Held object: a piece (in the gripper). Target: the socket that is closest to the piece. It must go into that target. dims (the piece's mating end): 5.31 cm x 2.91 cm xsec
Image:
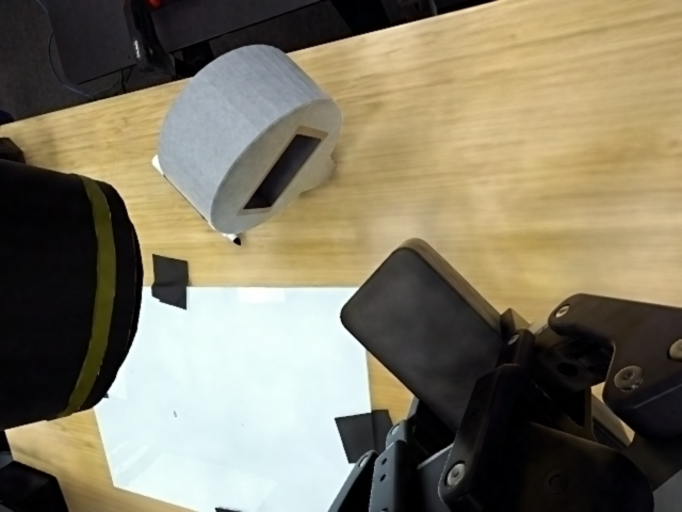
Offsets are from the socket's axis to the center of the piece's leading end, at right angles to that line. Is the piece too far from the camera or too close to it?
Too close to the camera, by 33.4 mm.
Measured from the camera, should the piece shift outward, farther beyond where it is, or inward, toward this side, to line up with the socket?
Outward
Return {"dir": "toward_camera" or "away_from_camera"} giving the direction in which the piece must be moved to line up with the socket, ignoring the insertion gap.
{"dir": "away_from_camera"}
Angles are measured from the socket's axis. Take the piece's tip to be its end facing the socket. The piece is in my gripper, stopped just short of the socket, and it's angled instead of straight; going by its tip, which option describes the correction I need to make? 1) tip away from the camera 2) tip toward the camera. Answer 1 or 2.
2
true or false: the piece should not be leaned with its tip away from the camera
true
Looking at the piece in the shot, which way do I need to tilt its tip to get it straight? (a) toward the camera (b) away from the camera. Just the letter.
a
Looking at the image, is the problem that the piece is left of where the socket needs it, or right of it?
It's left of it.
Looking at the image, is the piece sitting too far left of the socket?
Yes
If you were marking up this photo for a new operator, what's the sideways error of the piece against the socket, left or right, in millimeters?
Left, 2.4 mm
